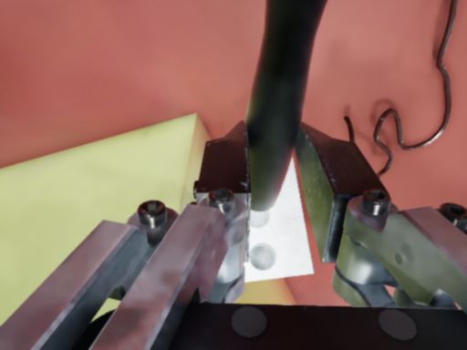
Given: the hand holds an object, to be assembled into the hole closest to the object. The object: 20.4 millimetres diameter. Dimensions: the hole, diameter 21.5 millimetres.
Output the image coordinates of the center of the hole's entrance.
[256, 214]

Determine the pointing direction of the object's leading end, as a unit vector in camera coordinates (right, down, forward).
[0.00, 0.41, 0.91]

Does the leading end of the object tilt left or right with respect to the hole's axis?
Left

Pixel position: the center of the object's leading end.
[259, 194]

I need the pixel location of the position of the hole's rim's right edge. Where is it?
[270, 214]

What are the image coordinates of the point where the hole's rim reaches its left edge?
[243, 214]

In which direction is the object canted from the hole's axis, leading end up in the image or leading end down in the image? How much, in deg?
8° down

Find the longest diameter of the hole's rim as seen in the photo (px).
26

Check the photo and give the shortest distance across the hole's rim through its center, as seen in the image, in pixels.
26

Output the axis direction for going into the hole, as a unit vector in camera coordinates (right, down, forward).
[0.04, 0.28, 0.96]

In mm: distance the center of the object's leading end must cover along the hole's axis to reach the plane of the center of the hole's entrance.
Hard to tell when looking along the axis: probably 87 to 117 mm. A side view would settle it.

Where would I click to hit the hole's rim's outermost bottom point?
[257, 227]

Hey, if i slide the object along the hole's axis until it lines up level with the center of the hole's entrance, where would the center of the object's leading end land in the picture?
[255, 224]

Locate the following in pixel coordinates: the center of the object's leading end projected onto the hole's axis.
[261, 179]

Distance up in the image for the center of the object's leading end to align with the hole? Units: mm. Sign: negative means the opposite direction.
8.1

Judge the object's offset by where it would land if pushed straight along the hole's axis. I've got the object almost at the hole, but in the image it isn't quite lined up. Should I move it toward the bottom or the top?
top

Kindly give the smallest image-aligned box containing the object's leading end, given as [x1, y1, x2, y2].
[240, 177, 277, 212]

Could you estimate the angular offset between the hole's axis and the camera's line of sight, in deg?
10

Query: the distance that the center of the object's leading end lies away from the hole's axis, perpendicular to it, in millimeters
8.2
